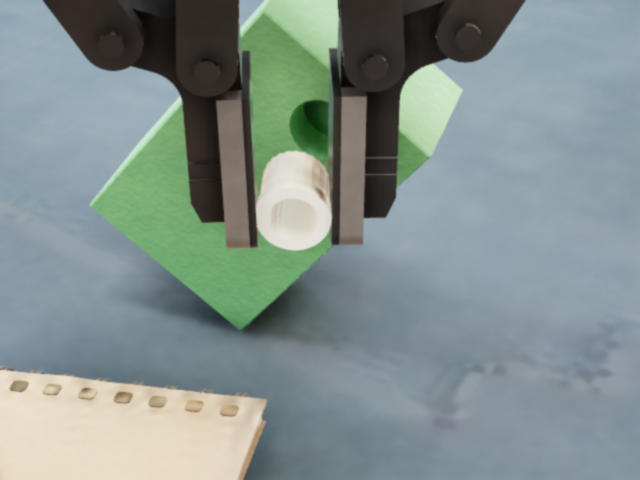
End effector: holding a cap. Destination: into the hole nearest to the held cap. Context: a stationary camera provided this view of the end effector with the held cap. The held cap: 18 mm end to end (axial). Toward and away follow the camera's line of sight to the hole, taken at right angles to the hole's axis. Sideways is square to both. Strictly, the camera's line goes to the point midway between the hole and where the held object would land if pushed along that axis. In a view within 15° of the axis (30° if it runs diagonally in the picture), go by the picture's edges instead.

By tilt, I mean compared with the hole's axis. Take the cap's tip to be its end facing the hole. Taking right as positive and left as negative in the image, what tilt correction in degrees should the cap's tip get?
14°

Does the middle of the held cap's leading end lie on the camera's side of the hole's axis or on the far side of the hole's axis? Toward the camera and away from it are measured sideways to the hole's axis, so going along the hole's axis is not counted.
Camera's side

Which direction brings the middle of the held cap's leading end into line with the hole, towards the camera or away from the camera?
Away

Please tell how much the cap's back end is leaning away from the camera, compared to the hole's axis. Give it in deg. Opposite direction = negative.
-7

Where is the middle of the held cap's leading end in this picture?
[295, 174]

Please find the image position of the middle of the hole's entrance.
[322, 130]

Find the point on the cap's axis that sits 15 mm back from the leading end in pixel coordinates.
[292, 212]

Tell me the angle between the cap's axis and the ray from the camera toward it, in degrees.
32°

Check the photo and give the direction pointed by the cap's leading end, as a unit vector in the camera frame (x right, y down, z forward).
[0.03, -0.56, 0.83]

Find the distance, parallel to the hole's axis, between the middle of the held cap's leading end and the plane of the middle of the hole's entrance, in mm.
28.1 mm

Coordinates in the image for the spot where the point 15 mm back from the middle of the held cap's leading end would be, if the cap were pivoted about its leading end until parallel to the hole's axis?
[274, 210]

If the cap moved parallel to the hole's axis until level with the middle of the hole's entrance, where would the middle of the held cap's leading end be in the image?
[332, 114]
